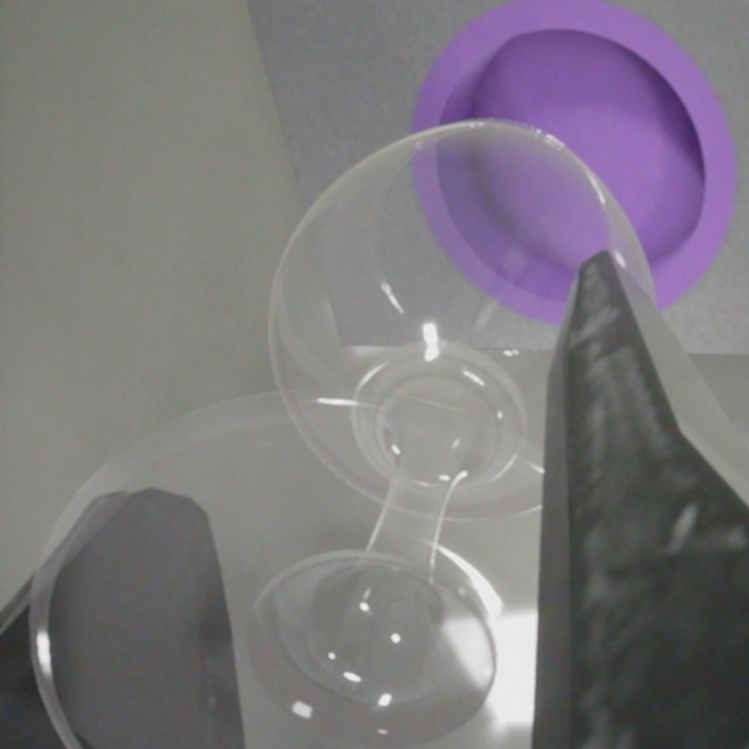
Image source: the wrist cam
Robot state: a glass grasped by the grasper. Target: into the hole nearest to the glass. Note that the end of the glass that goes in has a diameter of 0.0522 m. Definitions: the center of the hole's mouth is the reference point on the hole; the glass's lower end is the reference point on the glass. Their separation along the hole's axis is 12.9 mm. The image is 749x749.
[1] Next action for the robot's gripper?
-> Swing the glass's tail end 17° to the left and 6° toward the bottom of the picture, pivoting on its leading end. Move the glass 10.4 mm to the right and 10.5 mm toward the top of the picture. Then guide it straight in.
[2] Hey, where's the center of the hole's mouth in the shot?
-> (564, 176)
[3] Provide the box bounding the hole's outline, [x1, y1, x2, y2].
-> [436, 28, 705, 304]
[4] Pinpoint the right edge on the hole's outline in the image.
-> (704, 194)
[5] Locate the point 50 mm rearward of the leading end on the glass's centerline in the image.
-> (462, 345)
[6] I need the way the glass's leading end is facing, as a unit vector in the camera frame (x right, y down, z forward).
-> [0.06, -0.44, 0.90]
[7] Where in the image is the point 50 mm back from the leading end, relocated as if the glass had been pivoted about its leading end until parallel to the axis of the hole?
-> (369, 367)
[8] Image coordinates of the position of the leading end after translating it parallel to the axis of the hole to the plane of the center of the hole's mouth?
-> (514, 219)
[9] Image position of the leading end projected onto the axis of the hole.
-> (542, 198)
